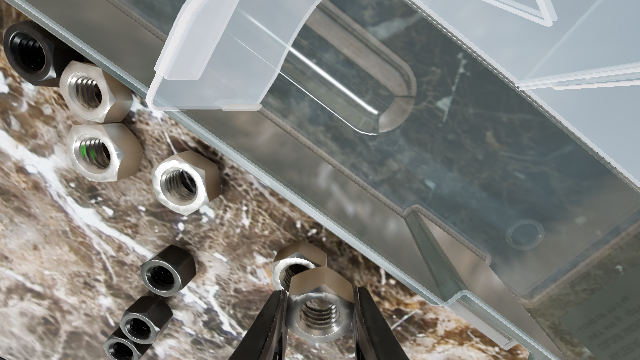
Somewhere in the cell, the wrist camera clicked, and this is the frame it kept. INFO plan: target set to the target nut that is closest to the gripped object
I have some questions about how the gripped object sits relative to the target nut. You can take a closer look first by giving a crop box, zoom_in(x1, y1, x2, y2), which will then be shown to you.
zoom_in(250, 180, 410, 340)
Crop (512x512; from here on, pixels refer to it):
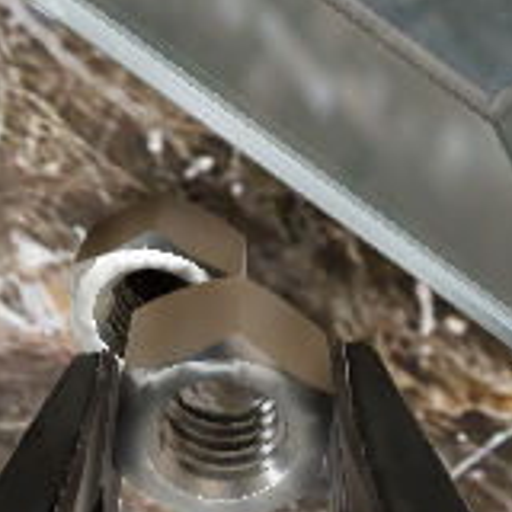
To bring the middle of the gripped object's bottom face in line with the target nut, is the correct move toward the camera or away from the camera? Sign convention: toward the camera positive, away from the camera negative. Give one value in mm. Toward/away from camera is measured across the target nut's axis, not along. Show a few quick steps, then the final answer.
Leading end at [222, 359], target nut at [153, 320]
Gap along the axis ≈ 8.1 mm
Pushed straight on, it lands at [229, 316]
Its miss has a component of 22.1 px toward the camera
Scale that way ≈ 6.11 px/mm
Offset = 22.1 / 6.11 = 3.6 mm
Final answer: -3.6
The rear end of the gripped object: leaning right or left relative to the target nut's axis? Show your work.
Leading end at [222, 359]
10 mm back along its center line: [221, 424]
If it were straight, that would be at [212, 422]
The difference has a component of 8.6 px right
At about 8.87 px/mm, that's 8.6 / 8.87 = 1.0 mm
Its rear end leans asin(1.0 / 10) = 6° that way, so its leading end points left
Final answer: Right
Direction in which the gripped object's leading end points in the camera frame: [0.02, -0.30, 0.95]
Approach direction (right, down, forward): [0.11, -0.28, 0.95]
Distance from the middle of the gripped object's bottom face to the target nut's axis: 10.7 mm
